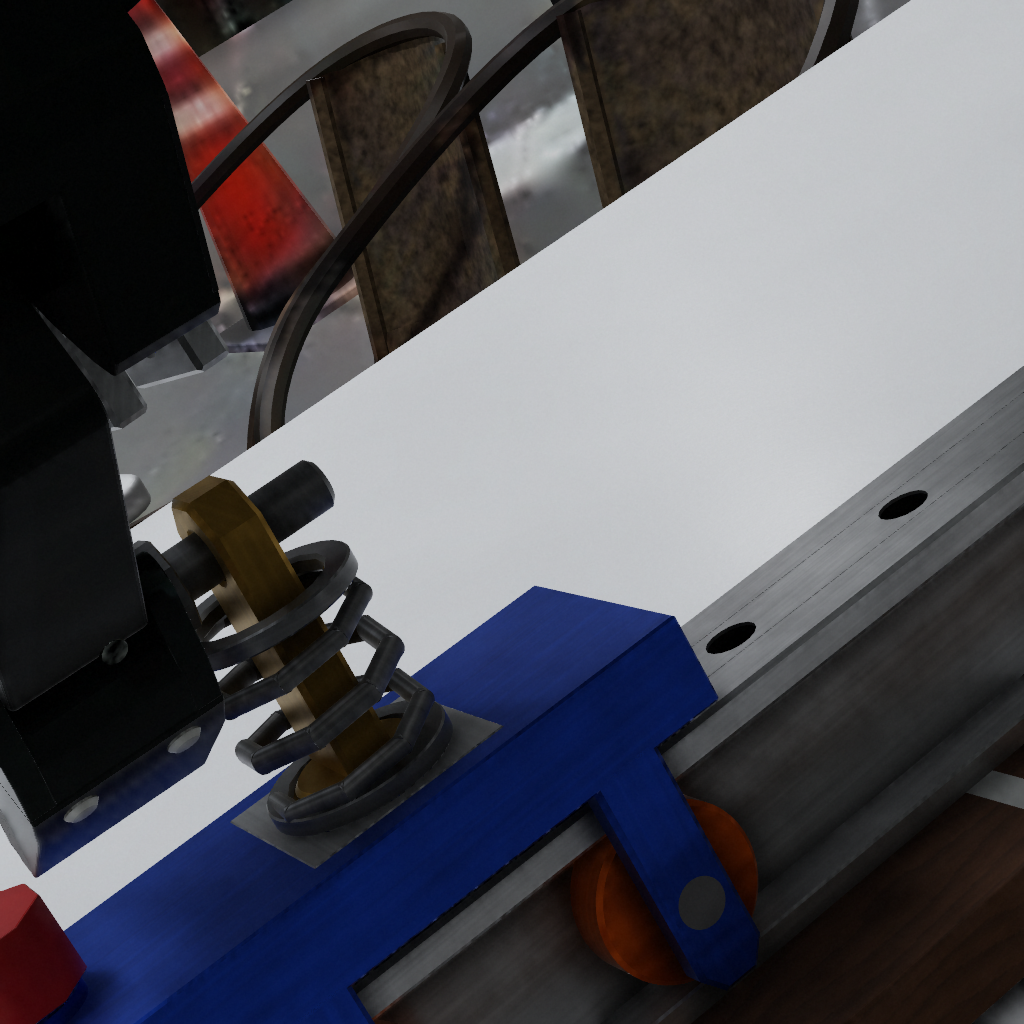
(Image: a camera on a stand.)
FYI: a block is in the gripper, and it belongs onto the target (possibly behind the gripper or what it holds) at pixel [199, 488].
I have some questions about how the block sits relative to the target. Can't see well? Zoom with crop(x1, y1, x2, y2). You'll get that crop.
crop(0, 270, 300, 570)
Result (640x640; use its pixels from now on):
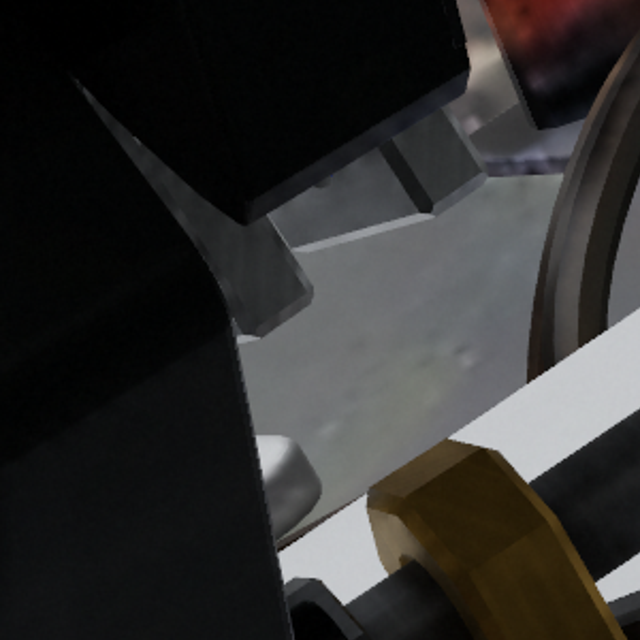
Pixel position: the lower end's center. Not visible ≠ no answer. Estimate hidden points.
[308, 277]
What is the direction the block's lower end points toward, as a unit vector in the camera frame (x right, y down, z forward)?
[0.51, 0.83, 0.23]
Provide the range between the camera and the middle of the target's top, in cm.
33.8 cm
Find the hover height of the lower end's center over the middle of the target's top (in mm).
14.8 mm
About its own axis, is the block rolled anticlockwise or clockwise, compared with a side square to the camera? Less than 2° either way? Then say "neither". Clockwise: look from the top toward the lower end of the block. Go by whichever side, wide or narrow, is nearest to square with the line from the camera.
Anticlockwise
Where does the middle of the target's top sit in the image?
[425, 467]
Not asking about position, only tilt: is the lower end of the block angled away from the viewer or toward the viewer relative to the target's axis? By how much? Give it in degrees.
Toward, 4.6°
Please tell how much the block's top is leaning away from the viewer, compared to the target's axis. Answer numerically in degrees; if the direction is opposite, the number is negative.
4.6
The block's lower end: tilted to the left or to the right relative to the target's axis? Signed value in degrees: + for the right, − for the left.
2.1
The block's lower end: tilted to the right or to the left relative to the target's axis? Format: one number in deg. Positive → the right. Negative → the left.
2.1
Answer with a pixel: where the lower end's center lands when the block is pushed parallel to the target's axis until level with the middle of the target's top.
[424, 469]
